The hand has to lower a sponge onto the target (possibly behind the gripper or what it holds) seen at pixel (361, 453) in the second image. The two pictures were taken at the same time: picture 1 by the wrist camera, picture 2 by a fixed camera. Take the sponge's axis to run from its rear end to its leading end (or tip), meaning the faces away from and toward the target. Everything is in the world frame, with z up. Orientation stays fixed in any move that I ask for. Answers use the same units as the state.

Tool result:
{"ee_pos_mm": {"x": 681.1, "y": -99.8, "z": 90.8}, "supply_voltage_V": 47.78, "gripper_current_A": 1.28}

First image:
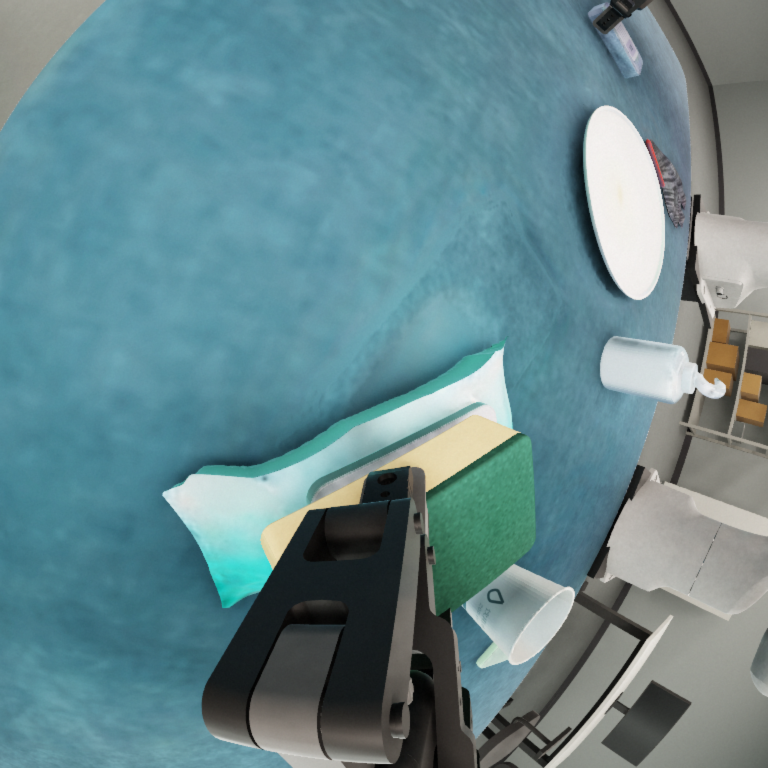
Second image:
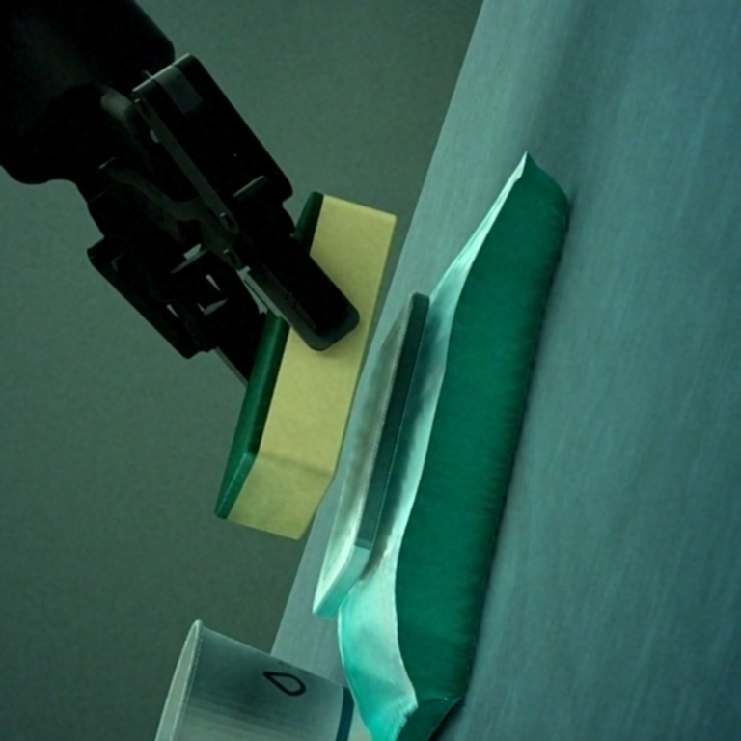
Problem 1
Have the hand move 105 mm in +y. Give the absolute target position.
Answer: {"x": 681.1, "y": 5.2, "z": 90.8}
